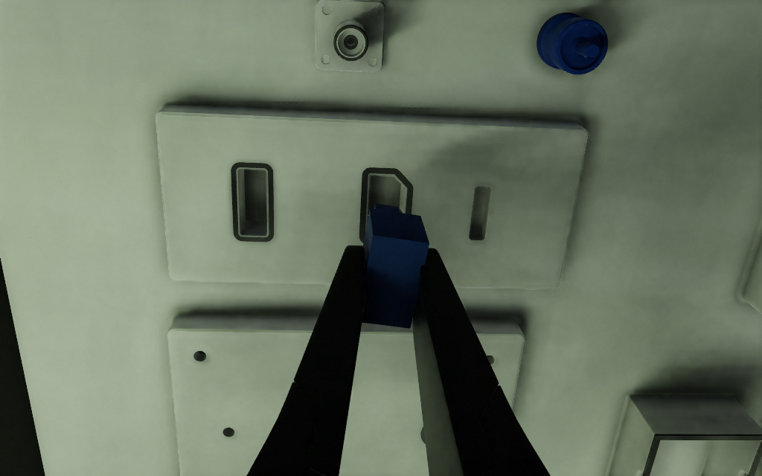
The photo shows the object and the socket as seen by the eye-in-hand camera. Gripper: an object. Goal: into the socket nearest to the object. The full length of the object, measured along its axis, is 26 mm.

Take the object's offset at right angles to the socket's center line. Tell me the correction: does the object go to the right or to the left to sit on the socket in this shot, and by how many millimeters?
To the right, 1.8 millimeters
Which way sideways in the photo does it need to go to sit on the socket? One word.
right
